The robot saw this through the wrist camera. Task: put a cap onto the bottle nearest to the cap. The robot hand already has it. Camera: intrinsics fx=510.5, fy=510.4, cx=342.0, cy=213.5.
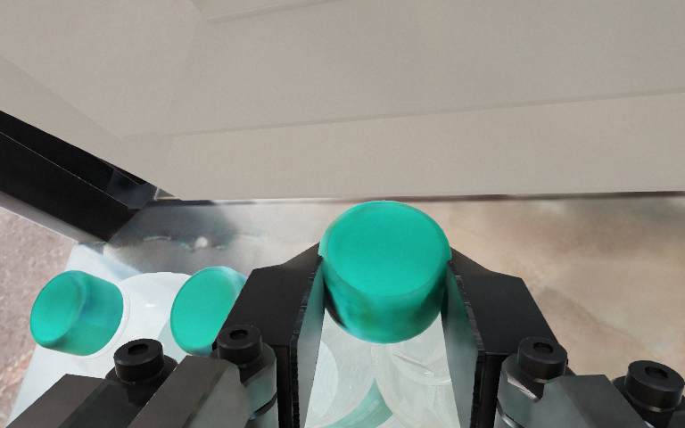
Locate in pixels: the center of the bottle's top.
(421, 318)

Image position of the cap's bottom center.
(382, 287)

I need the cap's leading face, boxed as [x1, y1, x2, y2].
[321, 239, 444, 344]

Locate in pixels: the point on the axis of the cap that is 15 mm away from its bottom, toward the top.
(384, 253)

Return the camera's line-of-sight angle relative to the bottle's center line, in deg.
19 degrees

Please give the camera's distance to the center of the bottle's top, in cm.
14.7 cm

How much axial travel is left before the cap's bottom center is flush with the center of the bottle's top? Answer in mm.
20.1 mm

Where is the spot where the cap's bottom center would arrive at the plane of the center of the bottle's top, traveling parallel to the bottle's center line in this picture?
(403, 308)

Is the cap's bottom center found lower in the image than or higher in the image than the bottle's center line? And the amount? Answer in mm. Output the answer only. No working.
Higher, 3.4 mm

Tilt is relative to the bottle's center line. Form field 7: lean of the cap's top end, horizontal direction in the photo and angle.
Right, 19°

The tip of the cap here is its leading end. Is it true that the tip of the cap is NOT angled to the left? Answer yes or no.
no

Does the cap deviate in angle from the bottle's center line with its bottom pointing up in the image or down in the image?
Down

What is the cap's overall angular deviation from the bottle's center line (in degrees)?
23 degrees
